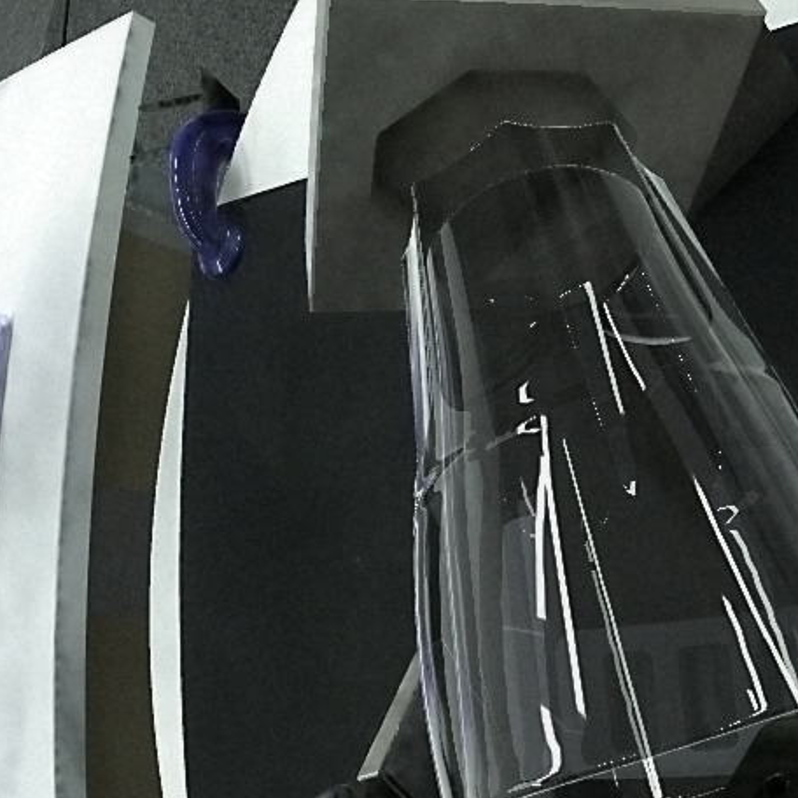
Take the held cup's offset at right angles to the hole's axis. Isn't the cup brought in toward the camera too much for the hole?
Yes
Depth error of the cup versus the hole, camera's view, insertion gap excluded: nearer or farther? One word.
nearer
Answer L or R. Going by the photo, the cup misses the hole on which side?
R
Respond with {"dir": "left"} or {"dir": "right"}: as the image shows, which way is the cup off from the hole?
{"dir": "right"}
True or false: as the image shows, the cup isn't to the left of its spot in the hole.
True
